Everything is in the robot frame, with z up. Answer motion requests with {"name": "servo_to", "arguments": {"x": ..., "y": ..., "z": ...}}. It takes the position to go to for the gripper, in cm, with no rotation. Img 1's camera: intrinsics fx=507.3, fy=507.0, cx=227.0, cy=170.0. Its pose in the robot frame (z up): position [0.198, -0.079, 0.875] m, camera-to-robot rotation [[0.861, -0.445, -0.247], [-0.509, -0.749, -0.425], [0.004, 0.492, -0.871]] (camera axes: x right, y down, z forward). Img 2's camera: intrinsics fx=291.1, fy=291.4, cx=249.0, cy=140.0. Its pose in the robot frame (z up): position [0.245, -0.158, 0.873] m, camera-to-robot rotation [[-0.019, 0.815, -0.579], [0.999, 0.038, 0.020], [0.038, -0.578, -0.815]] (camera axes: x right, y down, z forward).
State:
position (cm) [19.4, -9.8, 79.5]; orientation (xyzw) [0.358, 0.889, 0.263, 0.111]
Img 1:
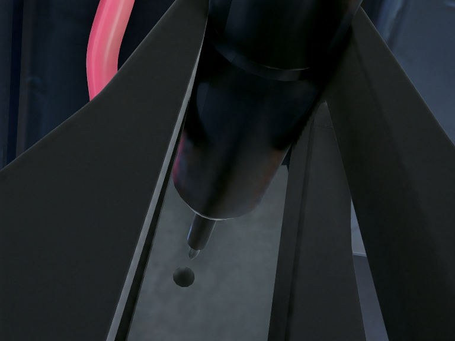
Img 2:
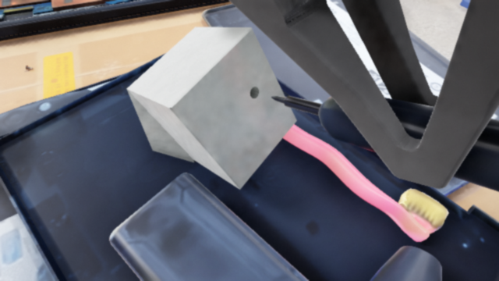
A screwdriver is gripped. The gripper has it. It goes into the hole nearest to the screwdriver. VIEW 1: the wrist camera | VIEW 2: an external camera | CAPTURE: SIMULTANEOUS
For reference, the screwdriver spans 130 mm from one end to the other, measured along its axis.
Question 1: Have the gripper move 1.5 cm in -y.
{"name": "servo_to", "arguments": {"x": 19.4, "y": -11.3, "z": 79.5}}
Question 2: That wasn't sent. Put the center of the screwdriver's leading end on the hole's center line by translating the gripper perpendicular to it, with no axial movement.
{"name": "servo_to", "arguments": {"x": 19.4, "y": -9.8, "z": 79.5}}
